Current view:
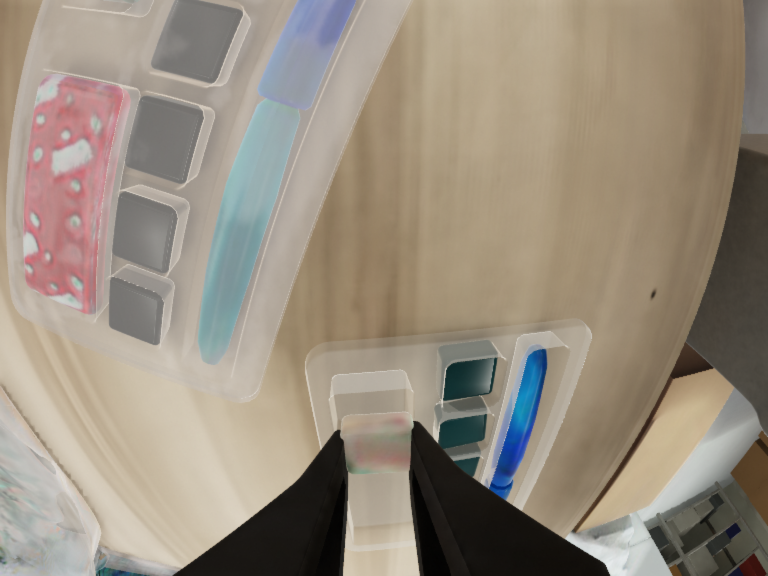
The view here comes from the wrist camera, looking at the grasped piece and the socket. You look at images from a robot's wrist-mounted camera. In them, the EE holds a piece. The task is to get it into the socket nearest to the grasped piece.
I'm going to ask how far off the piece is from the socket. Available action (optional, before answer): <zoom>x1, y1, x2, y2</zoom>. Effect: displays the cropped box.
<zoom>290, 300, 490, 500</zoom>
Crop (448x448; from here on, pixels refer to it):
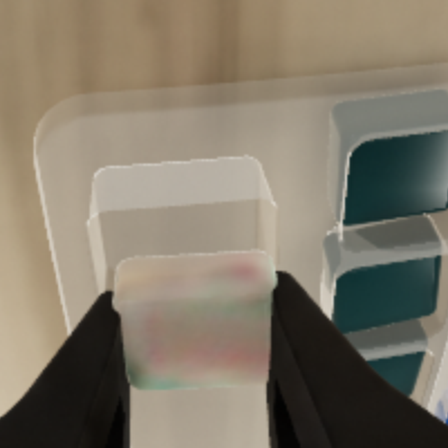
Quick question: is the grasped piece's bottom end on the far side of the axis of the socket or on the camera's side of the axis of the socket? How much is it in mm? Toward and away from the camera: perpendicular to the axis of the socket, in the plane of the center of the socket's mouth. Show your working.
Leading end at (198, 298), socket at (185, 268)
Gap along the axis ≈ 14.8 mm
Pushed straight in, it lands at (188, 225)
Its miss has a component of 42.0 px towards the camera
Scale that way ≈ 4.42 px/mm
Offset = 42.0 / 4.42 = 9.5 mm
Answer: 9.5 mm to the camera's side
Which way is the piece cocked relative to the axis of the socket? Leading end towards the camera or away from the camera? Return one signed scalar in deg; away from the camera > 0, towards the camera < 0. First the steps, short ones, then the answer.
If it were straight, the piece would be seen about 49° from end-on
It's seen about 43° from end-on
Its back end leans 49 - 43 = 6° towards the camera, so its leading end points away from the camera
Answer: 6
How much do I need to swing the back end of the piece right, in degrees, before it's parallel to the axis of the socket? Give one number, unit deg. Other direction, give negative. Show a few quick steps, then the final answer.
Leading end at (198, 298)
10 mm back along its center line: (199, 349)
If it were straight, that would be at (206, 354)
The difference has a component of 5.9 px left
At about 7.75 px/mm, that's 5.9 / 7.75 = 0.8 mm
Its back end leans asin(0.8 / 10) = 5° that way, so its leading end points right
Answer: 5
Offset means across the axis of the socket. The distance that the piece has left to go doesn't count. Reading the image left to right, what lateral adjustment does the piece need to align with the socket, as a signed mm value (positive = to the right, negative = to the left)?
-1.2 mm
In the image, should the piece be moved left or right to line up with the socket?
Left
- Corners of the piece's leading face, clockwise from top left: (115, 251), (271, 242), (273, 338), (131, 346)
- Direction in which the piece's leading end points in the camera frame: [-0.03, -0.35, 0.93]
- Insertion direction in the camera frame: [-0.11, -0.45, 0.89]
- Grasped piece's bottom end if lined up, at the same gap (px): (195, 340)
